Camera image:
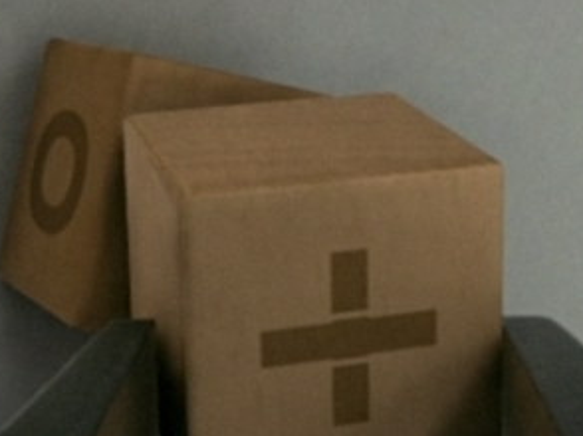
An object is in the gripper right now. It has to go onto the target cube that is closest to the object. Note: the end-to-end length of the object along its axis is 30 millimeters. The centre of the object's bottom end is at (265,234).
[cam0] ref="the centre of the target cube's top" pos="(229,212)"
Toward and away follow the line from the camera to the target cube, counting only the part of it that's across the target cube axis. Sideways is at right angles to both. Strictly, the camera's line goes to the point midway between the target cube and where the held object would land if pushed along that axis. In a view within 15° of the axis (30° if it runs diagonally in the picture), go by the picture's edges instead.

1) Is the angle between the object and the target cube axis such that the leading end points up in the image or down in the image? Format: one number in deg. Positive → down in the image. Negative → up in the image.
-11
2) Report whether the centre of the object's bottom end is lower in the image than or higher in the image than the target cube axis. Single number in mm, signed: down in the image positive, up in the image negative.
0.9
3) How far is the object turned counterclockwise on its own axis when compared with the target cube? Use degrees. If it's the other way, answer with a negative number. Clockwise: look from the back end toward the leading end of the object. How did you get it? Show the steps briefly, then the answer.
Across its leading end, its midline runs from (127,250) to (396,220)
Matched to the target cube, that would run from (132,208) to (391,260)
So it's rolled about 18° counterclockwise
Answer: 18
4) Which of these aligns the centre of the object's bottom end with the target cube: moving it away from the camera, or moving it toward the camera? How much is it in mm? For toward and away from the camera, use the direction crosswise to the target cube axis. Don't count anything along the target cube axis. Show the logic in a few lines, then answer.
Leading end at (265,234), target cube at (229,212)
Gap along the axis ≈ 5.3 mm
Pushed straight on, it lands at (244,226)
Its miss has a component of 19.5 px away from the camera
Scale that way ≈ 8.07 px/mm
Offset = 19.5 / 8.07 = 2.4 mm
Answer: toward, 2.4 mm
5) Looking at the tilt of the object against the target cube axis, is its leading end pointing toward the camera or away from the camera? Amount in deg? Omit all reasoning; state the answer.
away, 8°
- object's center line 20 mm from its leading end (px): (318,298)
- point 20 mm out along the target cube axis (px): (314,244)
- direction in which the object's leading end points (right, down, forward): [-0.29, -0.19, 0.94]
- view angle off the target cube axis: 27°
